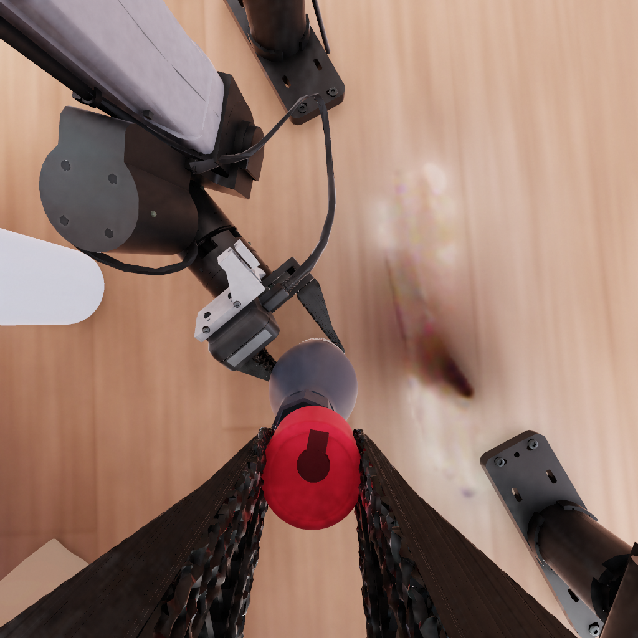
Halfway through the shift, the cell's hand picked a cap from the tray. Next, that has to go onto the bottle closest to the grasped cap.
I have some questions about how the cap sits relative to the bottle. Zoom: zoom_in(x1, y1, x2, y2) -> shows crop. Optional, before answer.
zoom_in(240, 370, 390, 520)
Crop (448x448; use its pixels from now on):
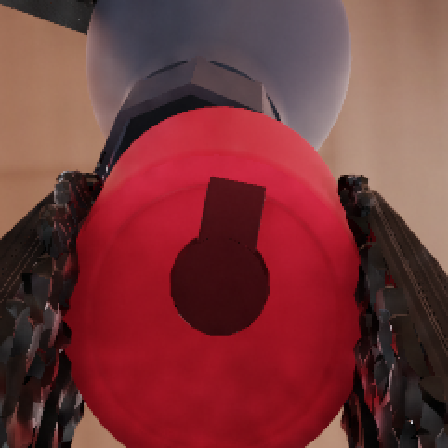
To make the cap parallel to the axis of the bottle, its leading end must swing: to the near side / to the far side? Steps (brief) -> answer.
If it were straight, the cap would be seen about 25° from end-on
It's seen about 23° from end-on
Its back end leans 25 - 23 = 2° to the near side, so its leading end points to the far side
So: near side
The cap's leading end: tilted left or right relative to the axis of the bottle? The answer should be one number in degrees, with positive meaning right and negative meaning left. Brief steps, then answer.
Leading end at (221, 234)
10 mm back along its center line: (217, 273)
If it were straight, that would be at (217, 276)
The difference has a component of 0.1 px right
At about 8.89 px/mm, that's 0.1 / 8.89 = 0.0 mm
Its back end leans asin(0.0 / 10) = 0° that way
So: 0
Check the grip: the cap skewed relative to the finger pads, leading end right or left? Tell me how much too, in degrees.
0°
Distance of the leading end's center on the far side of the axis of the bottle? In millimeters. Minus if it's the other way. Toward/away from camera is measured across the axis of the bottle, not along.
+4.1
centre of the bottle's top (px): (190, 186)
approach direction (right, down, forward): [0.03, 0.04, 1.00]
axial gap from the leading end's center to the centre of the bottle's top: 2.8 mm
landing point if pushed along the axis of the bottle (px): (222, 224)
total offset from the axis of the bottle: 6.3 mm
